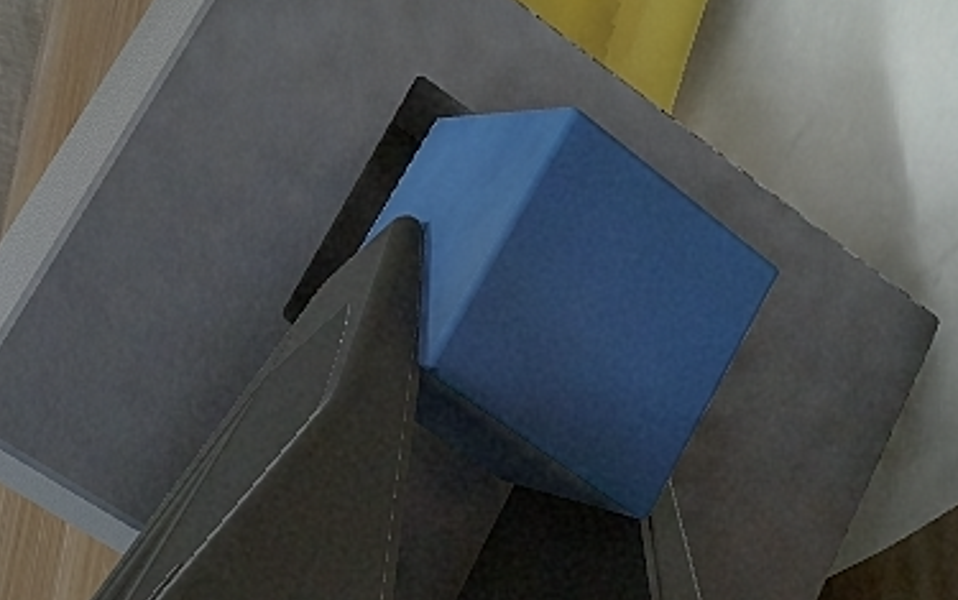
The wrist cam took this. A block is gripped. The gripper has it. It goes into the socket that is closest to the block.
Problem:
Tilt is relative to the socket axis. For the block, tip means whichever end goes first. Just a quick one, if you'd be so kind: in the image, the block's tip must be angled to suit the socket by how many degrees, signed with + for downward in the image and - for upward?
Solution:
+6°
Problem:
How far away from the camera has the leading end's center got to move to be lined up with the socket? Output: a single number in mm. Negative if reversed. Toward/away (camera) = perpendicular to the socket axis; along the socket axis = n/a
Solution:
1
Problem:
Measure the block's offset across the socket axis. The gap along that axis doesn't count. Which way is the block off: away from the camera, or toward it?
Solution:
toward
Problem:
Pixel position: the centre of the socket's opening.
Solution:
[464, 270]
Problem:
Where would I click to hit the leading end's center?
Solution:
[470, 301]
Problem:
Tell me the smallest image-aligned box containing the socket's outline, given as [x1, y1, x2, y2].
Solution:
[279, 72, 633, 467]
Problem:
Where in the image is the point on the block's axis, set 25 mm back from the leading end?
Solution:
[608, 315]
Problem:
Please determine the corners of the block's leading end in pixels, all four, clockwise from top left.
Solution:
[436, 115], [627, 260], [503, 483], [299, 345]
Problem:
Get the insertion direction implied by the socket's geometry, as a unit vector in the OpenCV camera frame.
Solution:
[-0.41, 0.09, 0.91]
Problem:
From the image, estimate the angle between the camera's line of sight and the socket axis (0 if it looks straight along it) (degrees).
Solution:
26°
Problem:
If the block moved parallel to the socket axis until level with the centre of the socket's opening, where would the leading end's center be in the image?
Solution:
[460, 302]
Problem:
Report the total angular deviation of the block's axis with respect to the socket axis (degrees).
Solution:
6°
